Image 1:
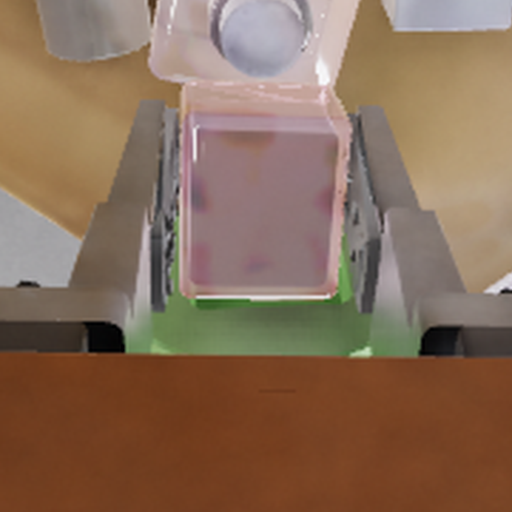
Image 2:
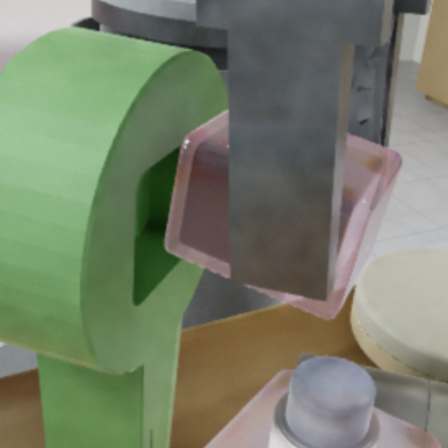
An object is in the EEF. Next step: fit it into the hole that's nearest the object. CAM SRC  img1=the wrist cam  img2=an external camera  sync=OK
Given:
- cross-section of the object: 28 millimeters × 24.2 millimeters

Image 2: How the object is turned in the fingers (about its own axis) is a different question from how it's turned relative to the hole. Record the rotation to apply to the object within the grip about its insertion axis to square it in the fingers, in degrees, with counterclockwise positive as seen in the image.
-3°
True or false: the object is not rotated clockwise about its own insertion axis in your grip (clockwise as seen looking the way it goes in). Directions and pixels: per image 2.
True
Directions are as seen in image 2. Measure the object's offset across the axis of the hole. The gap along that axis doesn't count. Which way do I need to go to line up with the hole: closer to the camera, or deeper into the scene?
Deeper into the scene.
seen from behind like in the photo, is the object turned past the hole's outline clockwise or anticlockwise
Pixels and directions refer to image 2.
anticlockwise
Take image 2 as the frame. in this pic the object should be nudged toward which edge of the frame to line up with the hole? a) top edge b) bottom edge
b
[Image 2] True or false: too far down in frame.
False
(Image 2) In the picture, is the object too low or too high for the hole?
It's too high in the picture.
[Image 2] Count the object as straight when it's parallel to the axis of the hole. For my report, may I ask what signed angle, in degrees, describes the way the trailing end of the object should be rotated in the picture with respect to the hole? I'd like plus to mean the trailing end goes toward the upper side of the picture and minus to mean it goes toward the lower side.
+8°
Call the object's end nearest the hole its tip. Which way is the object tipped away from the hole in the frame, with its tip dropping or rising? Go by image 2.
rising
